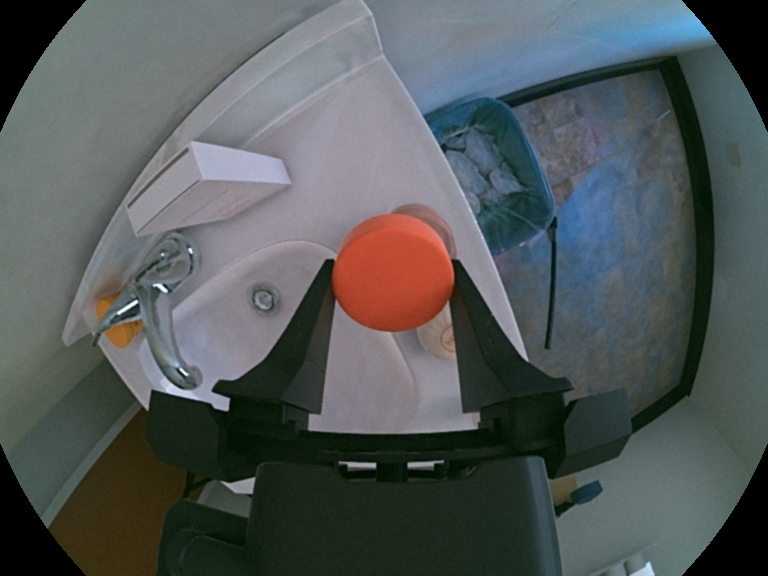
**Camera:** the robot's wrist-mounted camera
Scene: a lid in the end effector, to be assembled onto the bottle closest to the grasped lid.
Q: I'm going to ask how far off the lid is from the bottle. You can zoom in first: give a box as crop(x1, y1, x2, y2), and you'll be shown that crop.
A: crop(300, 150, 510, 360)
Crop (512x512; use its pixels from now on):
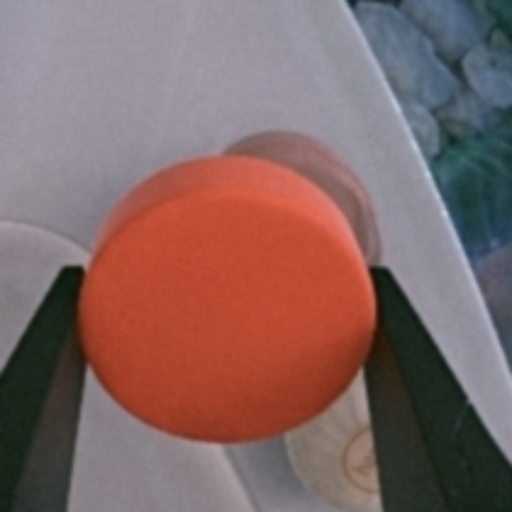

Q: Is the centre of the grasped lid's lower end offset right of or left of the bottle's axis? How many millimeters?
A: 12.4 mm left

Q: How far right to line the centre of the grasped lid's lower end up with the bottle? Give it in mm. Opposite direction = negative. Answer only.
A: 12.4

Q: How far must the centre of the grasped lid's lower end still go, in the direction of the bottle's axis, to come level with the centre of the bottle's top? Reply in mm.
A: 28.0 mm

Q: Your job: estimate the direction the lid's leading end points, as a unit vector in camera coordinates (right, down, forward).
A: [0.00, -0.53, 0.84]

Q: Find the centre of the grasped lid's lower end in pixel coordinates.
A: x=225, y=286

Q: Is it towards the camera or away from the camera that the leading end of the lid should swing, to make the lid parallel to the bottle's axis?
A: Away

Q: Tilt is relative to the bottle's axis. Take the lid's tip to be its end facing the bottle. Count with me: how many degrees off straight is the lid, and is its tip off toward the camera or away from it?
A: 10 degrees, toward the camera.

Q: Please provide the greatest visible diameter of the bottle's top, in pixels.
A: 199

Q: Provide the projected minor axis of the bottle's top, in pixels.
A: 189

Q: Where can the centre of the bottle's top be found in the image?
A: x=282, y=258

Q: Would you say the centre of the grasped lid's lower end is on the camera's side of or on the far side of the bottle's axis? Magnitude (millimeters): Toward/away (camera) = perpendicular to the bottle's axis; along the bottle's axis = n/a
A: 1.2 mm to the camera's side

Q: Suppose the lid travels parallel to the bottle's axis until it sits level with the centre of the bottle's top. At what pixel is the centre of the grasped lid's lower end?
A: x=232, y=250

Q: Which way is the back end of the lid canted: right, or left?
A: It's canted right.

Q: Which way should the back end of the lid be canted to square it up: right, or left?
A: It should be canted left.
